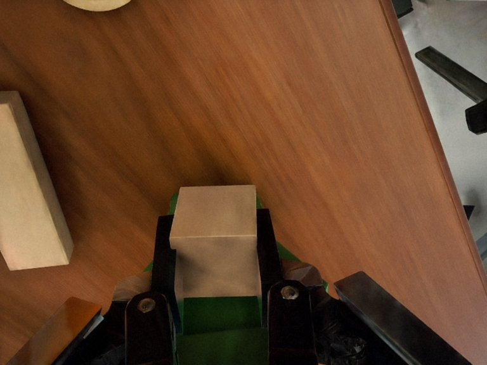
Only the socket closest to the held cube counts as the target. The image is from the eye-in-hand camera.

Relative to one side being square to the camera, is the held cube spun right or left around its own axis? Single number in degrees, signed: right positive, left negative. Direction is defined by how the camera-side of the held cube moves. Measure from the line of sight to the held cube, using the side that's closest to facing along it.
-7

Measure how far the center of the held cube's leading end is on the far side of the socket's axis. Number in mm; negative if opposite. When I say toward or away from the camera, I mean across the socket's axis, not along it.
+3.8

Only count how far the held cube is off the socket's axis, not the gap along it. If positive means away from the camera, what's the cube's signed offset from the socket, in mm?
+3.8 mm

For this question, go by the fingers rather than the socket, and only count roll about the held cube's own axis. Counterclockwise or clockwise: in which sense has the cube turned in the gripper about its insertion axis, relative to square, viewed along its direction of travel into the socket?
Clockwise

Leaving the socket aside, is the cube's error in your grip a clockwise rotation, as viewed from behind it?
Yes

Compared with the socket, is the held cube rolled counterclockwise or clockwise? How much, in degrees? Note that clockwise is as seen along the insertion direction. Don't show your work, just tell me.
Clockwise, 6 degrees

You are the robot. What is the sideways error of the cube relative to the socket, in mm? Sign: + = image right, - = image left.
+0.9 mm
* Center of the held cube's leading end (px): (220, 268)
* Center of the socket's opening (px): (221, 294)
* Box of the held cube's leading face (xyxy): [179, 241, 258, 298]
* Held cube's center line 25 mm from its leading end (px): (216, 216)
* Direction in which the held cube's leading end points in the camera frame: [0.04, 0.83, 0.56]
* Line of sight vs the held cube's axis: 45 degrees
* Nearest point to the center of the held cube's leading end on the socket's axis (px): (219, 275)
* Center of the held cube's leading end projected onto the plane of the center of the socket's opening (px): (222, 286)
